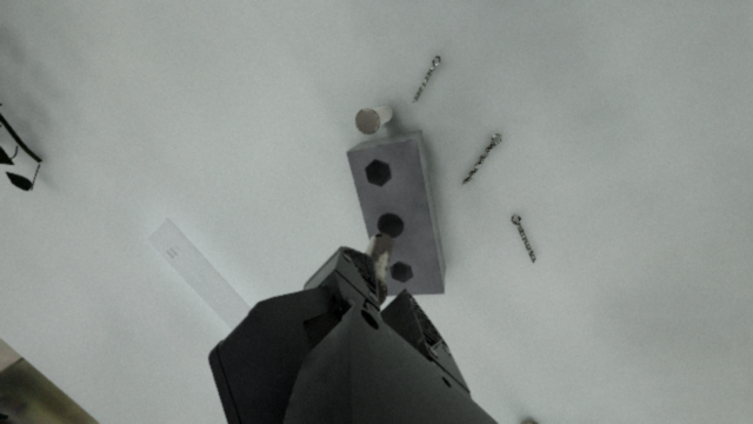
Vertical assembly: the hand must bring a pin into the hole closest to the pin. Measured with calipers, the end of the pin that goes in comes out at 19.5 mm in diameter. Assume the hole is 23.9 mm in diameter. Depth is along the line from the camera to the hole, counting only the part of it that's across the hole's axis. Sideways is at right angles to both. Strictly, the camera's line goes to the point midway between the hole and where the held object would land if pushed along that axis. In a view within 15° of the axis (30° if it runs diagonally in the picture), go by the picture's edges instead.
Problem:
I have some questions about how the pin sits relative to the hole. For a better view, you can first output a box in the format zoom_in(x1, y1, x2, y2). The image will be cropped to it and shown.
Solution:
zoom_in(310, 190, 430, 310)
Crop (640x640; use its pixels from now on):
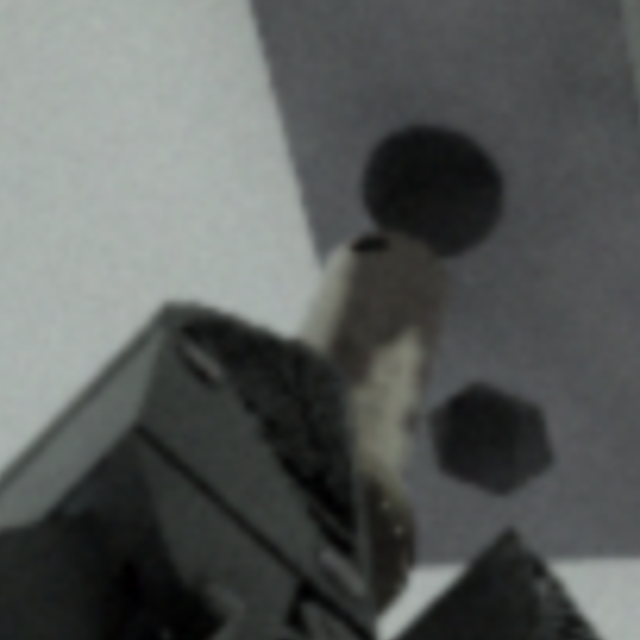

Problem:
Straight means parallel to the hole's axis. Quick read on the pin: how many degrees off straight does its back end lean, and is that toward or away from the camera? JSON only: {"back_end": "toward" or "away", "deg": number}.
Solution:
{"back_end": "toward", "deg": 4}

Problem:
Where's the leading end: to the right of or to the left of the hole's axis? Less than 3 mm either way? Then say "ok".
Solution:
ok

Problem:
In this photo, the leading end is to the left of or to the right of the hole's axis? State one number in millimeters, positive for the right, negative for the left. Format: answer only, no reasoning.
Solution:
-0.2

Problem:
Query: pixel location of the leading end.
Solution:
(387, 290)

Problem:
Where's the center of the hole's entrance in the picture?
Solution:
(432, 192)

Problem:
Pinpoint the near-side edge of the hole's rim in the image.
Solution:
(458, 132)

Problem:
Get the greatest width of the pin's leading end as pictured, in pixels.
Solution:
133

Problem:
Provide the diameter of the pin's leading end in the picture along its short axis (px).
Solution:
117

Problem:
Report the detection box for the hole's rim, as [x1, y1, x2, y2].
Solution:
[361, 125, 504, 257]

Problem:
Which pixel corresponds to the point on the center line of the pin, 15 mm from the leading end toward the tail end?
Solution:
(369, 337)

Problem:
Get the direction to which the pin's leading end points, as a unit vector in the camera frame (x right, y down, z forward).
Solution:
[0.18, -0.34, 0.92]

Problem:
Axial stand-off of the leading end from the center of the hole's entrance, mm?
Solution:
31.3 mm

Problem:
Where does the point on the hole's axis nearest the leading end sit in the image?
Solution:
(392, 282)

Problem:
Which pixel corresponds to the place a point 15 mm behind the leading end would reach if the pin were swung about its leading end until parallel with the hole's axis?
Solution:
(364, 342)

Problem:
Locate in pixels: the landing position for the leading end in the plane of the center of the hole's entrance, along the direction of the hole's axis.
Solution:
(427, 199)
